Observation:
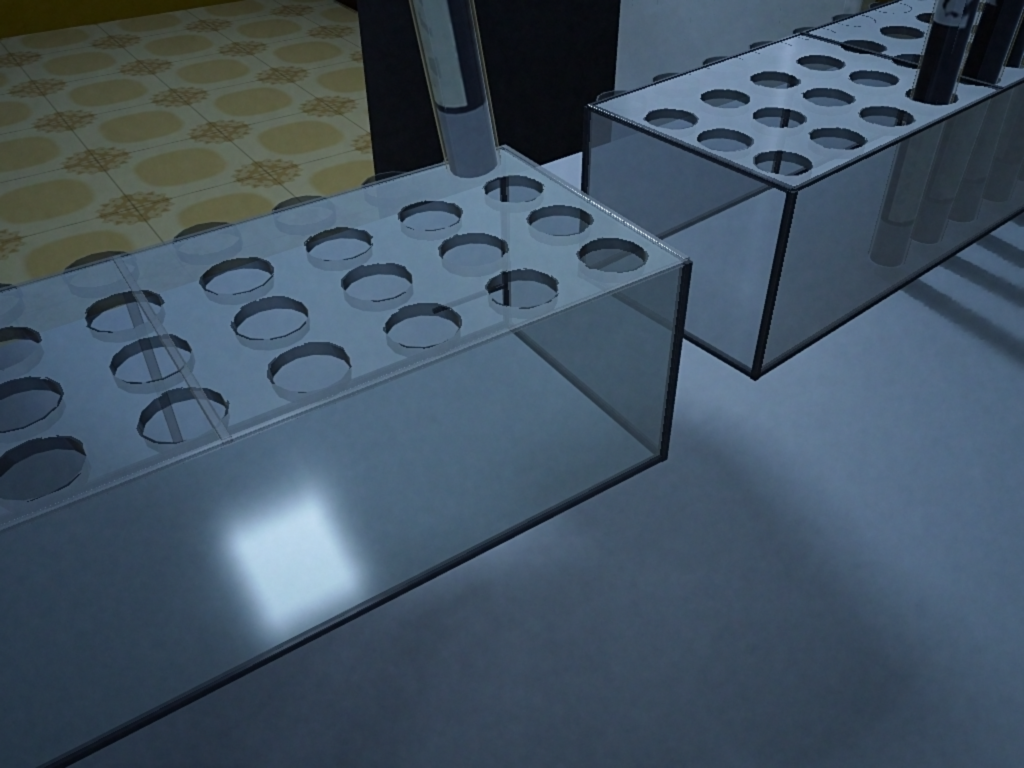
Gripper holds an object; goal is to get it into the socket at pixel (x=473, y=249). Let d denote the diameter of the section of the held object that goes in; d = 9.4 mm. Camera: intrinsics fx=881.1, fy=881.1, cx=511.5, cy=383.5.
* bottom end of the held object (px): (474, 165)
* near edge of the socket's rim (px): (474, 266)
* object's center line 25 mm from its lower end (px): (445, 22)
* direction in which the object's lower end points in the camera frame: [0.14, 0.70, 0.70]
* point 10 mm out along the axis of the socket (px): (471, 197)
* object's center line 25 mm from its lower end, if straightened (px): (469, 13)

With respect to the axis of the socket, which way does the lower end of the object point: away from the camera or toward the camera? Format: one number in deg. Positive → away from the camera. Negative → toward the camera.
7

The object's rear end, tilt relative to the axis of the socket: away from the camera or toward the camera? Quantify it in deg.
toward, 7 deg

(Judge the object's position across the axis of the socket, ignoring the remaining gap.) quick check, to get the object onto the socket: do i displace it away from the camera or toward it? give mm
toward the camera, 6 mm
